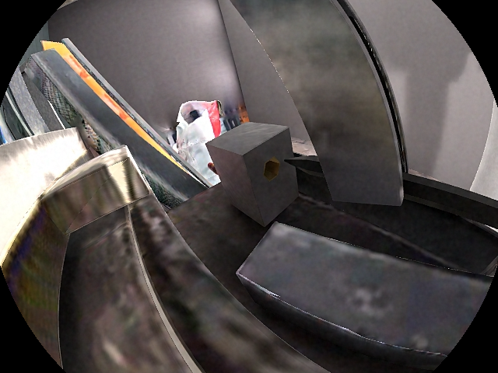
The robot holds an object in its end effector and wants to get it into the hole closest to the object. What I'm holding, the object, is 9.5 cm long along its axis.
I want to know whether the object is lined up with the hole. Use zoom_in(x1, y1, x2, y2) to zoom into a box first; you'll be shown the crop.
zoom_in(260, 110, 360, 210)
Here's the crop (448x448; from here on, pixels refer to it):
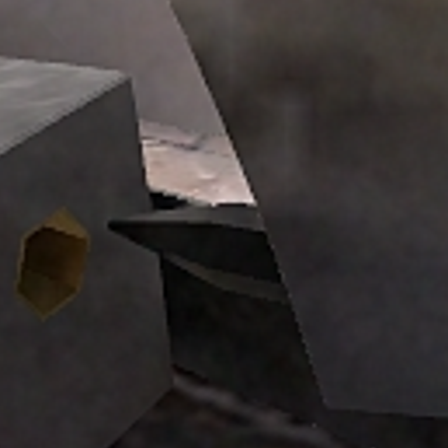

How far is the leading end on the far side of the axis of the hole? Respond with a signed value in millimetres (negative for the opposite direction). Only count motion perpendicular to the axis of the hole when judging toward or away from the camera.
+2.4

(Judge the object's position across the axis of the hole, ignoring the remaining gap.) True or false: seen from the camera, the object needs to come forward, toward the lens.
True

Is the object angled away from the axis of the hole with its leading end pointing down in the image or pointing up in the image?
Down
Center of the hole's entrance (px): [53, 264]
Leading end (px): [109, 224]
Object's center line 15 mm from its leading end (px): [238, 247]
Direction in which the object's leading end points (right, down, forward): [-0.63, -0.23, 0.75]
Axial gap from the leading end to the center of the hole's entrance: 3.3 mm
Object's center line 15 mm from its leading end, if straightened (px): [236, 265]
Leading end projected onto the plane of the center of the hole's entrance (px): [85, 216]
